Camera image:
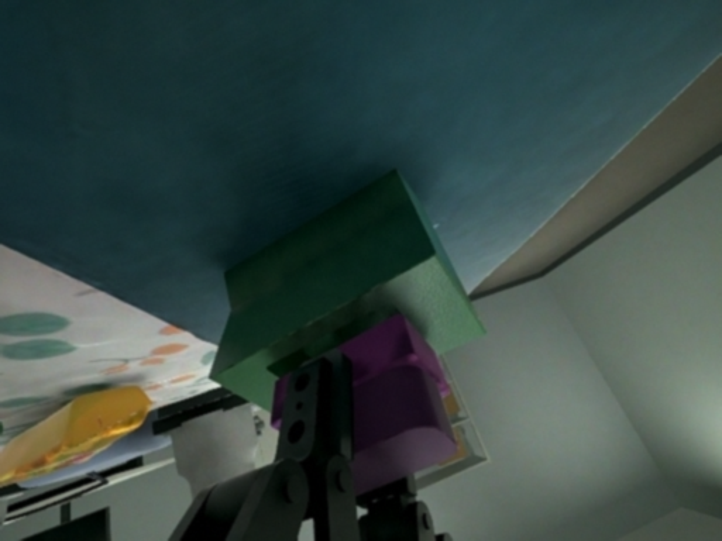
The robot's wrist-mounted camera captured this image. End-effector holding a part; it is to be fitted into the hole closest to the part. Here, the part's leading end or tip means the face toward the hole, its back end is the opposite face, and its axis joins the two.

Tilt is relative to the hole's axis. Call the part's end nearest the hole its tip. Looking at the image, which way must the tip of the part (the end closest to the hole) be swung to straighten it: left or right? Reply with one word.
right

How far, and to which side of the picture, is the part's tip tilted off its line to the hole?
2° to the left

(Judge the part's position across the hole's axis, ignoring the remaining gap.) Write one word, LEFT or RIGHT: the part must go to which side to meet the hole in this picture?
LEFT

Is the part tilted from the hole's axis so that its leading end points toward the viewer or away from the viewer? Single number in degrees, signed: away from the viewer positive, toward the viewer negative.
1

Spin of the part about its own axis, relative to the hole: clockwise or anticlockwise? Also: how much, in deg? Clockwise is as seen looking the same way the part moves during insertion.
0°

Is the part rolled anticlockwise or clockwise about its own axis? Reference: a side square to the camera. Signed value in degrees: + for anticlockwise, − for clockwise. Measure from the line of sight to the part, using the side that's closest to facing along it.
30

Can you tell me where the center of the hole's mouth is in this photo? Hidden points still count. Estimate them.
[346, 357]

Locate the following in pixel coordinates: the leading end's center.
[355, 367]

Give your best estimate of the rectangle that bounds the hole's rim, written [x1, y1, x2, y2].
[263, 301, 429, 400]

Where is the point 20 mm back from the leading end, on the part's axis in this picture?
[360, 411]

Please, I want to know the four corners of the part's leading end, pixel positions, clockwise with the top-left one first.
[272, 382], [400, 311], [437, 353], [320, 411]

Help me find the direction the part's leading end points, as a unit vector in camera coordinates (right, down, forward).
[-0.11, -0.59, 0.80]

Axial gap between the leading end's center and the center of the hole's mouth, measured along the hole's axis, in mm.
6.6 mm

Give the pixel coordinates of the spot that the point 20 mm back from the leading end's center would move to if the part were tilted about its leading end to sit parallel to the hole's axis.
[359, 412]

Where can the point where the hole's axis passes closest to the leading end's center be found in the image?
[347, 369]

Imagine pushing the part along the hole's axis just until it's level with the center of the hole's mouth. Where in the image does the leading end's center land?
[354, 355]
